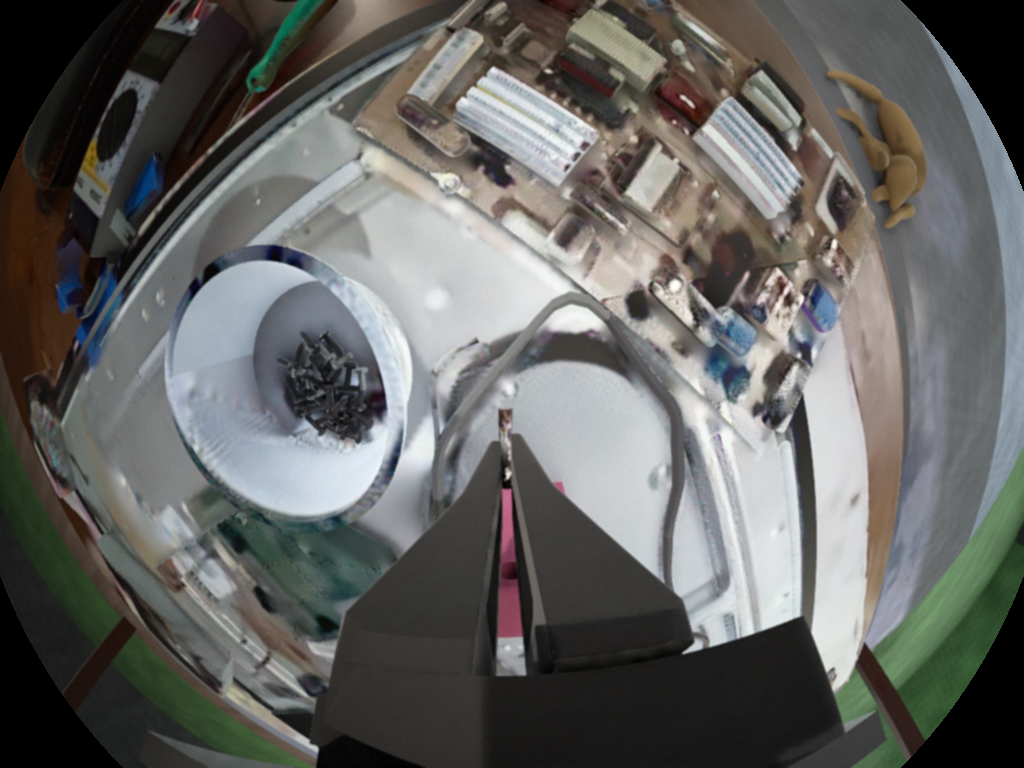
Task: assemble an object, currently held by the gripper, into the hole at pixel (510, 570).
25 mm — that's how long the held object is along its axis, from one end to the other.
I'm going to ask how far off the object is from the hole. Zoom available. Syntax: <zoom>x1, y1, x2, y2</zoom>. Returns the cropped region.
<zoom>340, 360, 620, 640</zoom>
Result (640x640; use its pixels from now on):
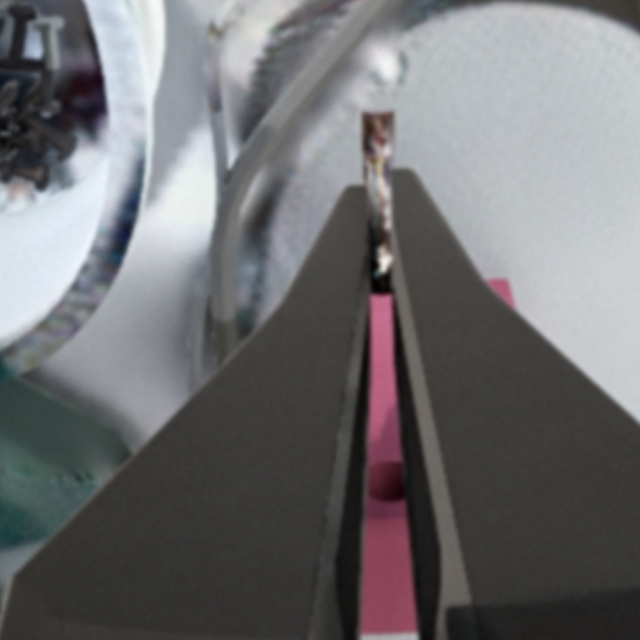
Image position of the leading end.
[381, 289]
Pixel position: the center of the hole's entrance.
[390, 481]
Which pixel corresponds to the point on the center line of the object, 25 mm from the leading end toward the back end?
[373, 110]
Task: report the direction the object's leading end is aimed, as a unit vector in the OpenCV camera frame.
[0.03, 0.99, 0.16]
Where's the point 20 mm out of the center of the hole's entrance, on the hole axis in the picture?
[385, 373]
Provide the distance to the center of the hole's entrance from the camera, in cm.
12.9 cm
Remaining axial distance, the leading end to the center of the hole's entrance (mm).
28.6 mm
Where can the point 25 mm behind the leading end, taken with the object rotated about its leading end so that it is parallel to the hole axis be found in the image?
[374, 116]
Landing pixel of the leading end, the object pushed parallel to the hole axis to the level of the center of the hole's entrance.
[388, 446]
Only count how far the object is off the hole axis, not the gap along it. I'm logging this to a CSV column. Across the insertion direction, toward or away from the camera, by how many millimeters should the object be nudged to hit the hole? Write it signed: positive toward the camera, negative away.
8.0
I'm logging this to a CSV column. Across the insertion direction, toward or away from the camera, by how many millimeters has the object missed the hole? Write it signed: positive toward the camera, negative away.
-8.0
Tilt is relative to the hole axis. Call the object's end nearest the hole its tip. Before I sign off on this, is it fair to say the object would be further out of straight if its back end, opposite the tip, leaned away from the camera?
Yes
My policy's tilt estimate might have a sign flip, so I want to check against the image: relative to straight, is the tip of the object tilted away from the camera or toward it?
The tip is tilted toward the camera.
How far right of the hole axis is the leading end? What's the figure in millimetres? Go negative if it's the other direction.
0.0
